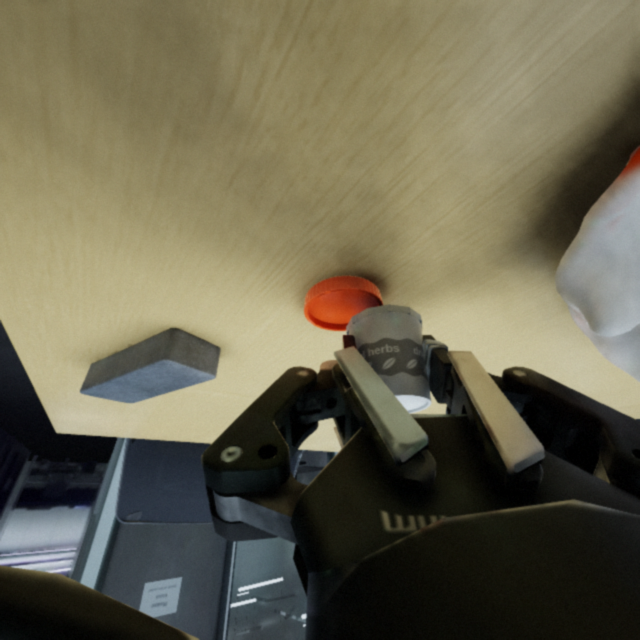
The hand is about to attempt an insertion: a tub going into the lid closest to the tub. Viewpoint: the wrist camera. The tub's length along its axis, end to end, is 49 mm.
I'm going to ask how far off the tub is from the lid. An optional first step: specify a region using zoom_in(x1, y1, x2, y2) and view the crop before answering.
zoom_in(220, 220, 470, 470)
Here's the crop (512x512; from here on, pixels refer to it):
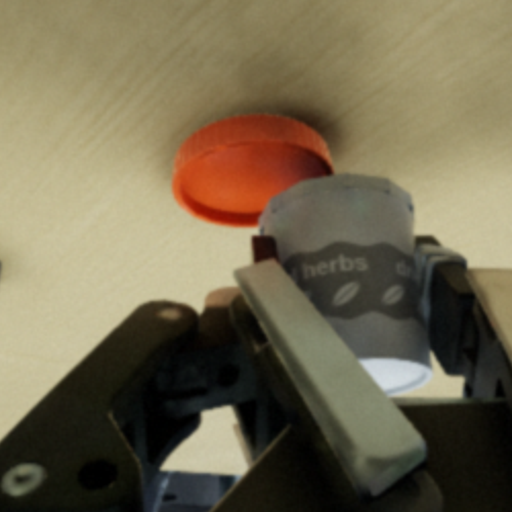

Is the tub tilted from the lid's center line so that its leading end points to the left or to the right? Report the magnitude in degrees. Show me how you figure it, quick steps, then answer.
Leading end at (334, 217)
30 mm back along its center line: (348, 310)
If it were straight, that would be at (349, 311)
The difference has a component of 1.3 px to the left
At about 3.74 px/mm, that's 1.3 / 3.74 = 0.3 mm
Its tail end leans asin(0.3 / 30) = 1° that way, so its leading end points to the right
Answer: right, 1°

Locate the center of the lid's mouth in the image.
(252, 188)

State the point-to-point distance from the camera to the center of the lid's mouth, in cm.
19.1 cm

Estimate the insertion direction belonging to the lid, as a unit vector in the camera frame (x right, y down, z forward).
[-0.02, -0.85, 0.52]

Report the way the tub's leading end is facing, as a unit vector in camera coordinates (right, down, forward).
[0.00, -0.84, 0.54]

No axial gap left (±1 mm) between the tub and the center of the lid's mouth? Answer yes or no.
no

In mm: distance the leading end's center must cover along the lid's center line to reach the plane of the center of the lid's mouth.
14.1 mm

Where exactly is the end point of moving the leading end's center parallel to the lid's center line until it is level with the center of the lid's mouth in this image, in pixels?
(328, 178)

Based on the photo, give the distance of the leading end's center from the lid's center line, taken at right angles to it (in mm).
23.9 mm

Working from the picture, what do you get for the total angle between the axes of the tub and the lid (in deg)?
2°
